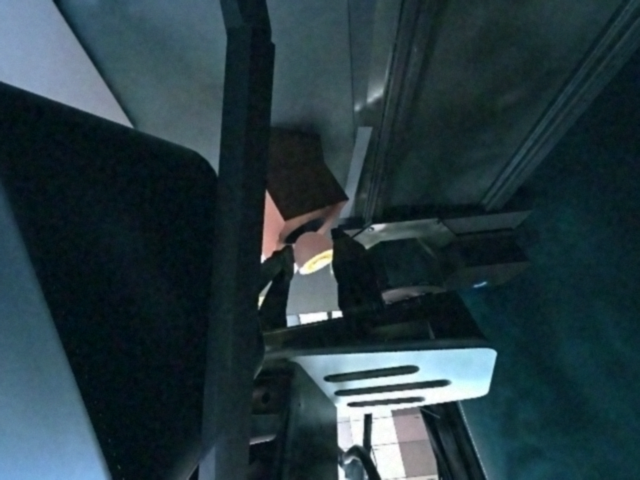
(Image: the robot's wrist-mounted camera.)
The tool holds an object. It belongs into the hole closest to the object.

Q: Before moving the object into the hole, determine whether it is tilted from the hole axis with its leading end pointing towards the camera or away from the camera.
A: Away

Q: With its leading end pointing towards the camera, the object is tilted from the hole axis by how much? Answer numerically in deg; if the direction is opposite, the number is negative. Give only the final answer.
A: -9

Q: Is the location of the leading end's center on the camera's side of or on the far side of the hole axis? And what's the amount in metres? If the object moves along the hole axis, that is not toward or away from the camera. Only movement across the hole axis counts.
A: Hard to tell from this view: probably between 0.0020 m to the far side and 0.0150 m to the far side. I'd look again from closer, or from another side.
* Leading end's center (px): (303,235)
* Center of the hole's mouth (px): (305,232)
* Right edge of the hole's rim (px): (324,220)
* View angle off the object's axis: 65°
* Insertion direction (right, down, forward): [-0.50, -0.83, 0.23]

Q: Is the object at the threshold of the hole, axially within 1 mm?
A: Yes
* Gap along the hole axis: 0.0008 m
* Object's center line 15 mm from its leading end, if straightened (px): (312,249)
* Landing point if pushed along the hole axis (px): (303,234)
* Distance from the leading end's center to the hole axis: 0.0048 m
